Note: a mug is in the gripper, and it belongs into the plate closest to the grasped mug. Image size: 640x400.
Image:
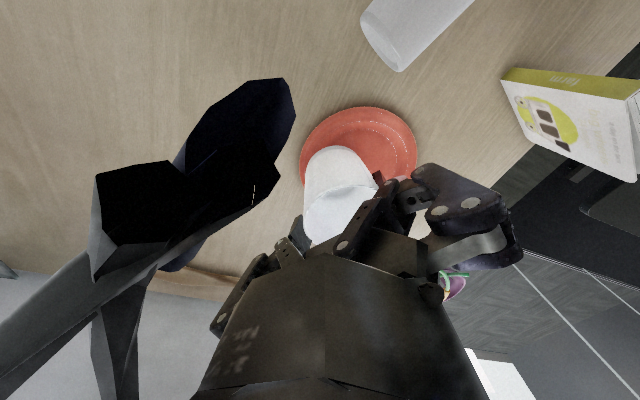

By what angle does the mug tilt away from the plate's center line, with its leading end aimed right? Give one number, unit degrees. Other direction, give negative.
-1.1
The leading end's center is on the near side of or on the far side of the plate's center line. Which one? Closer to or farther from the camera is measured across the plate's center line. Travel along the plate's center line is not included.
Near side
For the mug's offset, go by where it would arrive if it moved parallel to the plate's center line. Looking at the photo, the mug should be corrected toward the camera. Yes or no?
No
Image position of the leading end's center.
(333, 172)
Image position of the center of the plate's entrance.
(358, 171)
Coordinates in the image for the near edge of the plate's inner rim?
(346, 124)
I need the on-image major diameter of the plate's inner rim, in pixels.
100 px
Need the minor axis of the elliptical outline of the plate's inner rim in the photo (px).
84 px
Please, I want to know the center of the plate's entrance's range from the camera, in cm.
25.1 cm
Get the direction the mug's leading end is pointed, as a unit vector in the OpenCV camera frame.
[-0.07, -0.59, 0.80]
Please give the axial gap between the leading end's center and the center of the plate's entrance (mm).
3.6 mm
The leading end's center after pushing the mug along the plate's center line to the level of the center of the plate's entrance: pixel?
(333, 170)
